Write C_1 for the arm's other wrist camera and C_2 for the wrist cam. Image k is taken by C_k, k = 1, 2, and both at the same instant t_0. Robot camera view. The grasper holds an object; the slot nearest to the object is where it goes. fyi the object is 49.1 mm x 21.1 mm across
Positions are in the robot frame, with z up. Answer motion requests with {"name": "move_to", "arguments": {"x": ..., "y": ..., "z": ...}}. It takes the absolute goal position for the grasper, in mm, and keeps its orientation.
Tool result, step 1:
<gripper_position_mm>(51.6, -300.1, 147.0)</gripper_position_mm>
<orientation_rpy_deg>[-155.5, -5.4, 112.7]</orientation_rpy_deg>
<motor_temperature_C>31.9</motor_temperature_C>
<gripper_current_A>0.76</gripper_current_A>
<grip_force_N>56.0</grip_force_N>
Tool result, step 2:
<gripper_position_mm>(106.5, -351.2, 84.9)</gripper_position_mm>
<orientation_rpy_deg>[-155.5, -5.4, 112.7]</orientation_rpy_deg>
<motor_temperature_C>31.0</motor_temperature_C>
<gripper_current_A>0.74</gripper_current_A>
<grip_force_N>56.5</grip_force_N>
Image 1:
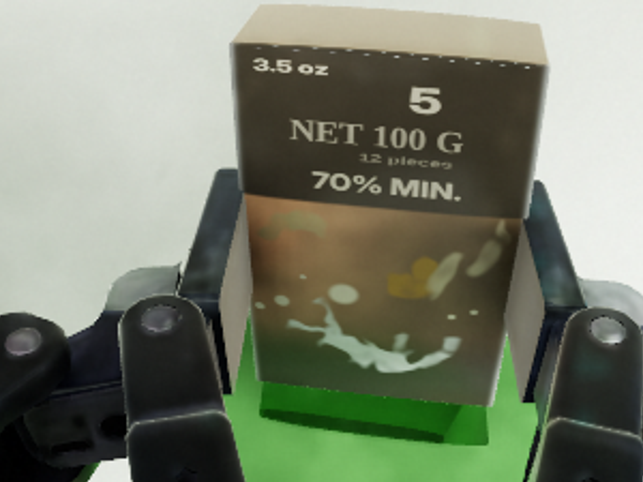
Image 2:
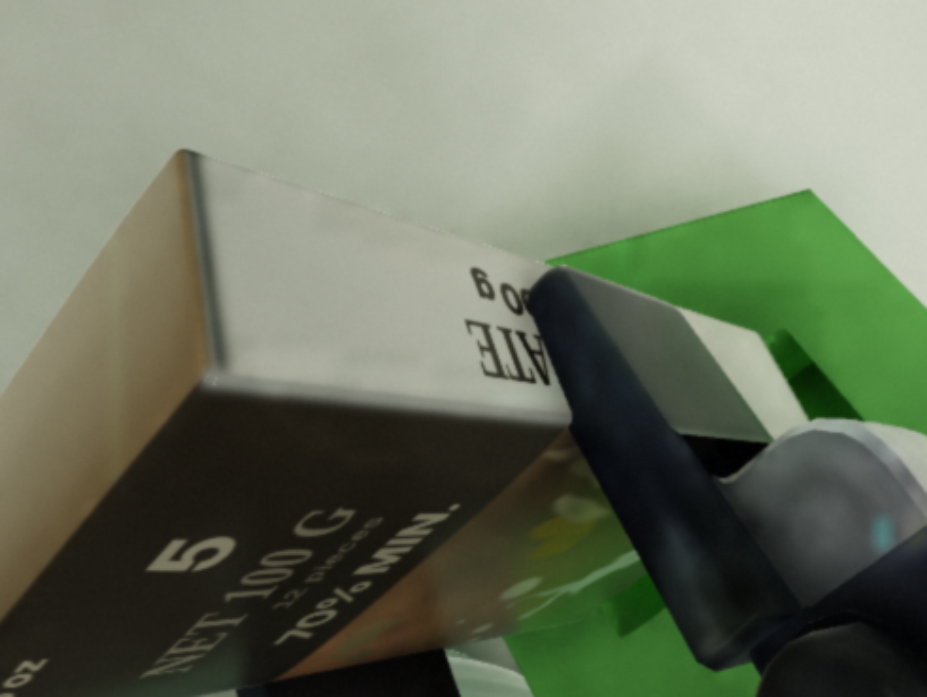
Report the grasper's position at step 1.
(51.6, -300.1, 147.0)
